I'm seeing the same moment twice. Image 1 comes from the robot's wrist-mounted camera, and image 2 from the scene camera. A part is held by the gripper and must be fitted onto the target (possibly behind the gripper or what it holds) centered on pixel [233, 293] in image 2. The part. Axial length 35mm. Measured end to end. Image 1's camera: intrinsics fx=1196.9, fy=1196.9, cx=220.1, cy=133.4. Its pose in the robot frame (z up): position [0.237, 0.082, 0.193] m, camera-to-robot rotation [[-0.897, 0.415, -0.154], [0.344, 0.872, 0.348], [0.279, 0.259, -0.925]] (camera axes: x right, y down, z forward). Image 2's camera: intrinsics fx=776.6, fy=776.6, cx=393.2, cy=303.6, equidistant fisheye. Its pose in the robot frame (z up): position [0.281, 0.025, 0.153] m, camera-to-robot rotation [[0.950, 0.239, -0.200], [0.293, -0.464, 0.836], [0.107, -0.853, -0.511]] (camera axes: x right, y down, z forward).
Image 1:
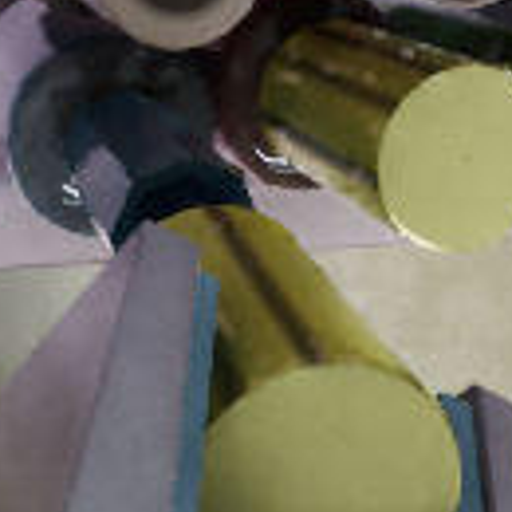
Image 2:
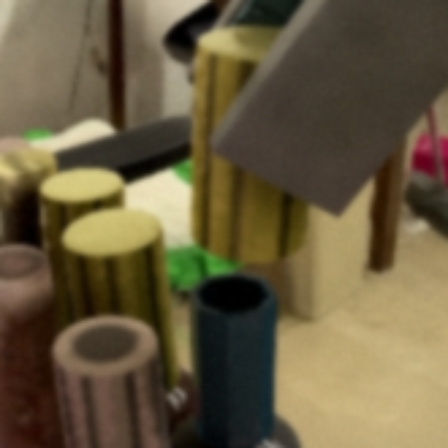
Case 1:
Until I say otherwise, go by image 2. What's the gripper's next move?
Tilt the part's back end 4° away from the viewer, pivoting on its leading end. Shift the part 2.9 mm to the left and 1.9 mm toward the viewer. Then push it straight on.
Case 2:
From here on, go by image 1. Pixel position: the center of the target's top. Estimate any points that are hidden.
(186, 234)
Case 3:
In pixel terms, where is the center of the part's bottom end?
(212, 308)
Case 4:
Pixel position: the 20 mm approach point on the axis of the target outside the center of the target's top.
(244, 310)
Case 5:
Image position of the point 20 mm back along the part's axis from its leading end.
(266, 403)
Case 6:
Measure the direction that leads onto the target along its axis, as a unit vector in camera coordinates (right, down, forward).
[-0.28, -0.26, 0.92]
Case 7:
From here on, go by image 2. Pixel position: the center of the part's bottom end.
(249, 232)
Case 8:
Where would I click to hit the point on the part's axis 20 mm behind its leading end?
(255, 128)
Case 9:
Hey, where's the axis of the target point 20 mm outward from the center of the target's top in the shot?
(234, 192)
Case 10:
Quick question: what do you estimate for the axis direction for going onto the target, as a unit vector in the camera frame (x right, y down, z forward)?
[-0.11, 0.85, 0.51]
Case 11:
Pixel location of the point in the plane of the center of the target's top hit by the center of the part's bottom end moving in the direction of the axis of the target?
(248, 288)
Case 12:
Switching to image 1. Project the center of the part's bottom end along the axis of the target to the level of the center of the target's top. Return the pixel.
(182, 265)
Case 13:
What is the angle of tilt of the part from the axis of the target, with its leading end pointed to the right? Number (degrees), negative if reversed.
3
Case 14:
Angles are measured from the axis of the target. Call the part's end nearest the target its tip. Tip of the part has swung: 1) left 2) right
2
